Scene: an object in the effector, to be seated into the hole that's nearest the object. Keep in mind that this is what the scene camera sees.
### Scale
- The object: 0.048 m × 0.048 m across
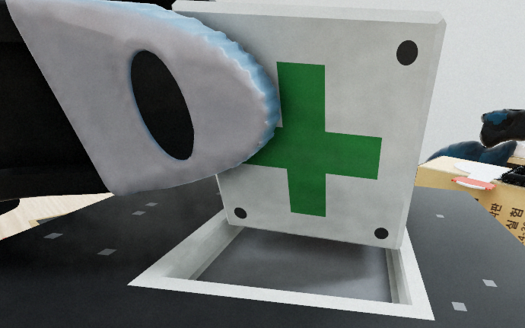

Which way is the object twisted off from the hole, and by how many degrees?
Clockwise, 6.8°
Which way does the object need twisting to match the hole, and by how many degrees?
Counterclockwise, 6.8°
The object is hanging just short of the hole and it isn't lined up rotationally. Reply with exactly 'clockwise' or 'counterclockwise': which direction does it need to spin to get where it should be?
counterclockwise
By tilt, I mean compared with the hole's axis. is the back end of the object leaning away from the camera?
no
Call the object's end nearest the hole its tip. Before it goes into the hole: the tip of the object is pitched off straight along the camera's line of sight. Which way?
Away from the lens
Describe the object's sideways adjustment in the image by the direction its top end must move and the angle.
Right, 3.8°
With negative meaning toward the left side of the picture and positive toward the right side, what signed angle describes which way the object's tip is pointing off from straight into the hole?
+3.8°
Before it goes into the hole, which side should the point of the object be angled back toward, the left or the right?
It should be angled back toward the left.
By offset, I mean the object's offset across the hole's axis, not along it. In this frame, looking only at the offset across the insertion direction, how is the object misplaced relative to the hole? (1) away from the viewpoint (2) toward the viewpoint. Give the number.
1
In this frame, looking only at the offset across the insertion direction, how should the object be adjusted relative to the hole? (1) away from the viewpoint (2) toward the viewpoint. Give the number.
2
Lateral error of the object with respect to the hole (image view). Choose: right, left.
Right
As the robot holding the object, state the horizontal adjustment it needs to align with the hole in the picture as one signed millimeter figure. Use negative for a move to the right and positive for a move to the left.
+6.1 mm
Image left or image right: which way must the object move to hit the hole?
Image left
